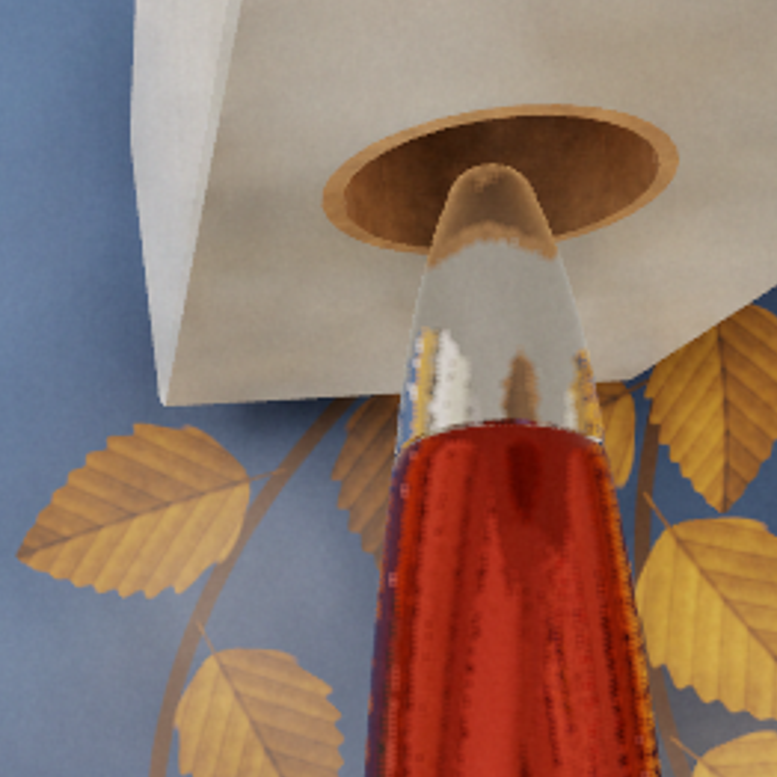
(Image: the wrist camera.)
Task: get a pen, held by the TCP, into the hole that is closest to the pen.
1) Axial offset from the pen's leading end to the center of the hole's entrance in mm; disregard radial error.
0.6 mm
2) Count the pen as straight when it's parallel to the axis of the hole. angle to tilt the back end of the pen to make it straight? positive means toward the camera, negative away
-10.6°
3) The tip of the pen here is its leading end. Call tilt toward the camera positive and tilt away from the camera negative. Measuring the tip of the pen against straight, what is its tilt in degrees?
-10.6°
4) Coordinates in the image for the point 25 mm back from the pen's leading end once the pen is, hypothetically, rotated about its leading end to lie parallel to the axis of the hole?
[565, 671]
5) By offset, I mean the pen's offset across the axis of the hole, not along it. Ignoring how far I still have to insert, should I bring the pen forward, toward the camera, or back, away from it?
I should bring it back.
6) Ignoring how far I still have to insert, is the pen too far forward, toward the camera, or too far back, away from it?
It's too far forward.
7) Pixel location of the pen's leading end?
[491, 182]
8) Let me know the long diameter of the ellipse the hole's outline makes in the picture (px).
318 px
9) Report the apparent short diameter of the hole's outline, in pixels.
127 px
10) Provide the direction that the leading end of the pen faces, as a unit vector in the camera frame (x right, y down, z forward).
[-0.06, -0.95, 0.30]
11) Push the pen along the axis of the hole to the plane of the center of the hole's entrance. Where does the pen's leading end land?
[489, 171]
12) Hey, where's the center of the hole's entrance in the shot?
[503, 190]
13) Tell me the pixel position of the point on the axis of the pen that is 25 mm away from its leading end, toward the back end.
[509, 670]
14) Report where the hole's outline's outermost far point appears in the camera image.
[510, 245]
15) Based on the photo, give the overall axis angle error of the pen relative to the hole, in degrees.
11.9 degrees
